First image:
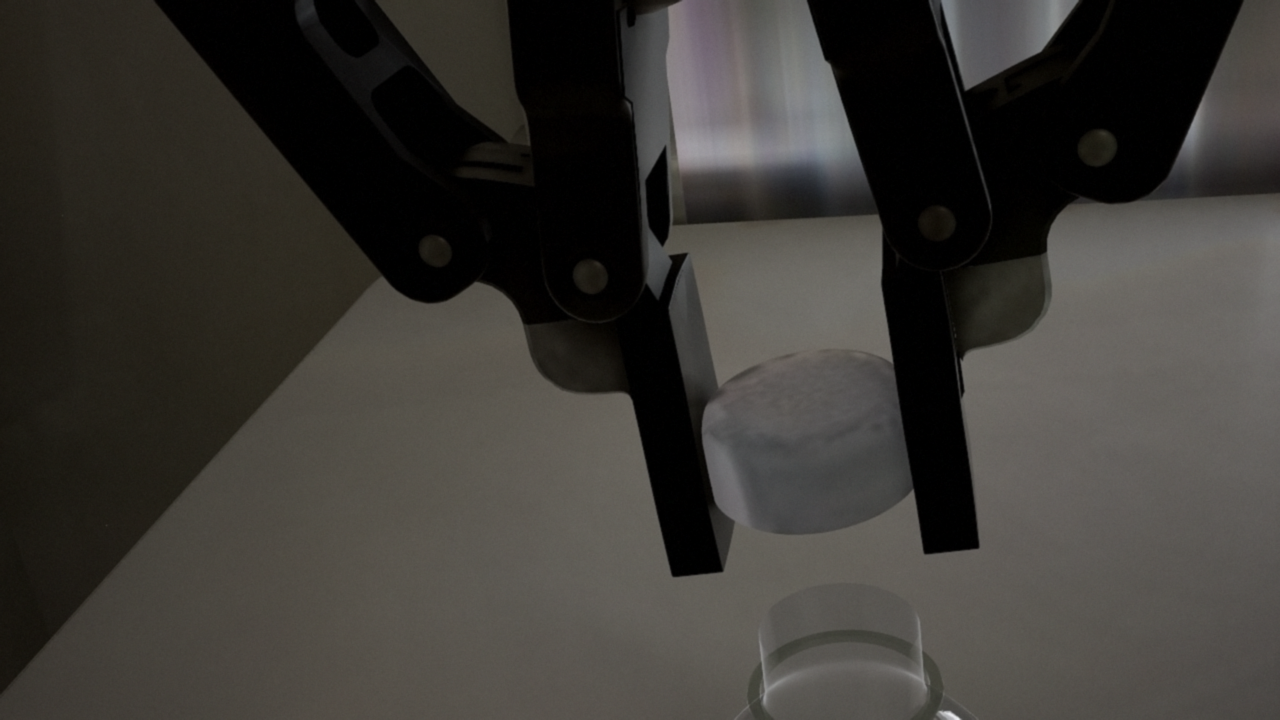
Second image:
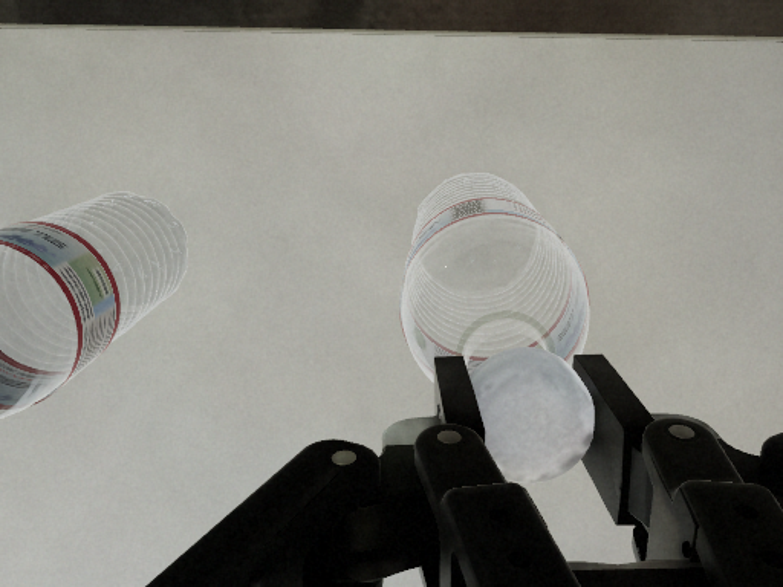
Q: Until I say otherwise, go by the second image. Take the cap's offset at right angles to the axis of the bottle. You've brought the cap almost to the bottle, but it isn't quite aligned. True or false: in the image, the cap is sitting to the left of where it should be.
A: False

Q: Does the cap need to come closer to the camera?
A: No.

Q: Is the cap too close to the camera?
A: Yes.

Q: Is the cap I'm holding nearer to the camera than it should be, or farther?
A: It's nearer than it should be.

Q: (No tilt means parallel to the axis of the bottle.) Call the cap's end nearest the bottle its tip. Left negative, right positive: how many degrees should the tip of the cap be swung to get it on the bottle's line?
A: 6°

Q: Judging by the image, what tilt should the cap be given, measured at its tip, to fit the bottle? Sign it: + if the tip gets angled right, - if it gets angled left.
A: 6°

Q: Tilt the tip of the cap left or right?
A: Right

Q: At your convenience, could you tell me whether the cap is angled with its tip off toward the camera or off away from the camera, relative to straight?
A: Away

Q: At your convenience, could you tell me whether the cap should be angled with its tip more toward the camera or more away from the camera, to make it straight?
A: Toward
